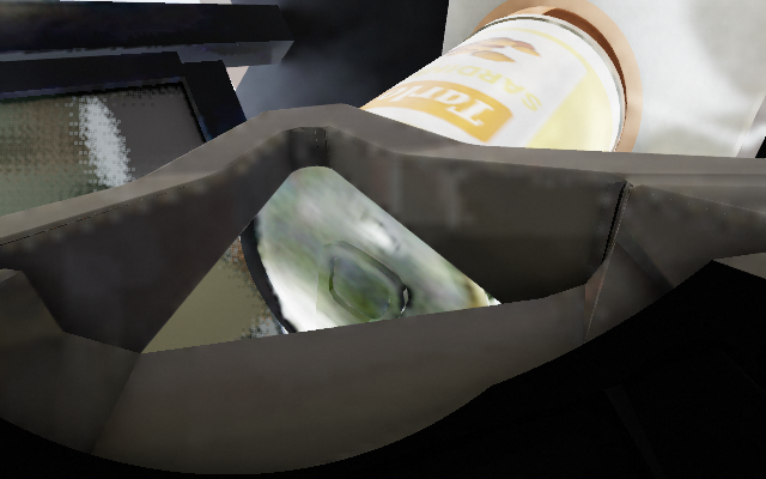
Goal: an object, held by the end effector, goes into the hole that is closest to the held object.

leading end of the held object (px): (524, 112)
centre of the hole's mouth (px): (533, 107)
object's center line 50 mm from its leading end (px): (448, 193)
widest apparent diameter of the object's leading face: 187 px
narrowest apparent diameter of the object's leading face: 177 px
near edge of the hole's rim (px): (625, 82)
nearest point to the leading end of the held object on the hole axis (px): (512, 113)
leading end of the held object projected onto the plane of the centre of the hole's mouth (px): (545, 106)
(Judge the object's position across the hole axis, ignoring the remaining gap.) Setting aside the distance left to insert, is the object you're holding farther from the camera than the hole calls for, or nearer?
Nearer
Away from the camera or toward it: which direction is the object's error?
Toward the camera.
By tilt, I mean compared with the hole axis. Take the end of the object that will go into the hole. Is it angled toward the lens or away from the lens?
Away from the lens
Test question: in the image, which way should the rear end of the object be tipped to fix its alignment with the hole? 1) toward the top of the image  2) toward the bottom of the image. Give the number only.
1
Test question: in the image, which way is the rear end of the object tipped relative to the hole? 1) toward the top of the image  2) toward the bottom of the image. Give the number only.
2
